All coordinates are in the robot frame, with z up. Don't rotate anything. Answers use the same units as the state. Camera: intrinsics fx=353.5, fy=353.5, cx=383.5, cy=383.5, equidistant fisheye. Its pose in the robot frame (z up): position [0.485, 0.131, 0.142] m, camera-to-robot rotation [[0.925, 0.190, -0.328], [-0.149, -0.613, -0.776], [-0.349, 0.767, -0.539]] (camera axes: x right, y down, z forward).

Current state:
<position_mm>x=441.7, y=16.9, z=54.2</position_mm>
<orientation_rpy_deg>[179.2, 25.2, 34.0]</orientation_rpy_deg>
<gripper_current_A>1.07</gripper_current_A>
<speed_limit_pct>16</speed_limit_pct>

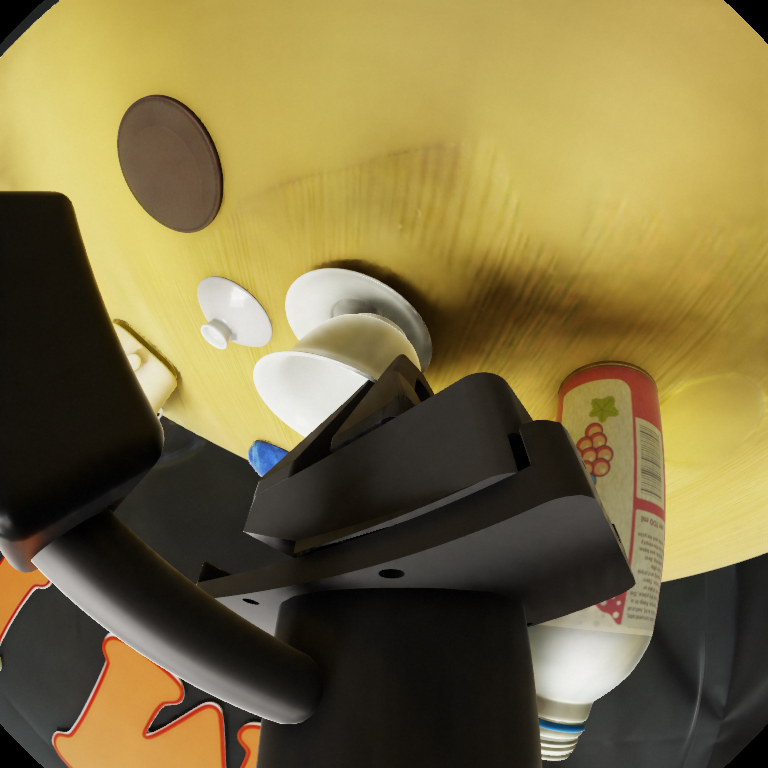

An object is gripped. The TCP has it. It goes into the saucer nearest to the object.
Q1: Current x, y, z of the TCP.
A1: x=441.7, y=16.9, z=54.2

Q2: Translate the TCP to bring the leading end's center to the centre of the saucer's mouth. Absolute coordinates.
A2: x=424.1, y=10.0, z=48.4
